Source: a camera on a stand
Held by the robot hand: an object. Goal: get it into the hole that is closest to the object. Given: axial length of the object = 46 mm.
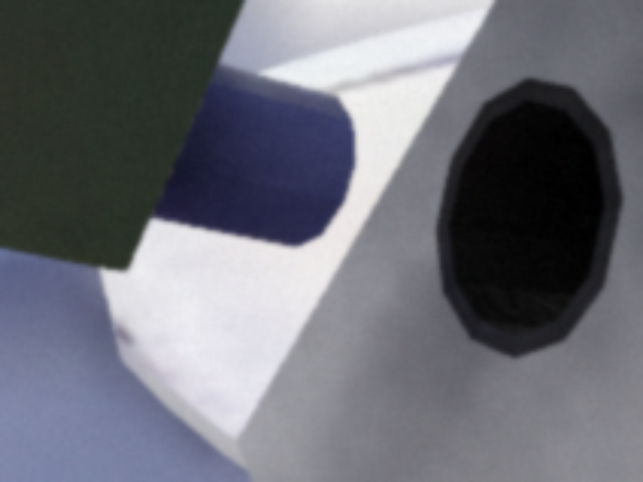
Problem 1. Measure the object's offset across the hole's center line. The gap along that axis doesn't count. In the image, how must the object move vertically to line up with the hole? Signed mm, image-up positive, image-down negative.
-1.3 mm
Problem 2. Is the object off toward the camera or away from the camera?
away from the camera
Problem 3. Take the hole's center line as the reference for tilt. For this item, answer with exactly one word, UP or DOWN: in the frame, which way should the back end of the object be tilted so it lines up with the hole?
DOWN
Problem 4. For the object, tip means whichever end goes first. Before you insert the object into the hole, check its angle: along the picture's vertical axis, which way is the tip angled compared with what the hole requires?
Down
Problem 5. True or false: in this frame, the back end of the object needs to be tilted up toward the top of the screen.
False
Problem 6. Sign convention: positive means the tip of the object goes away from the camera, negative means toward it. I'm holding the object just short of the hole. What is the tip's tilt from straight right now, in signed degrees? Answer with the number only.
3
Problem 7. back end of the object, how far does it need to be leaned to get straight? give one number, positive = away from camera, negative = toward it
+3°
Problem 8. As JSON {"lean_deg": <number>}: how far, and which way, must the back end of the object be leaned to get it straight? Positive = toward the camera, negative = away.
{"lean_deg": -3}
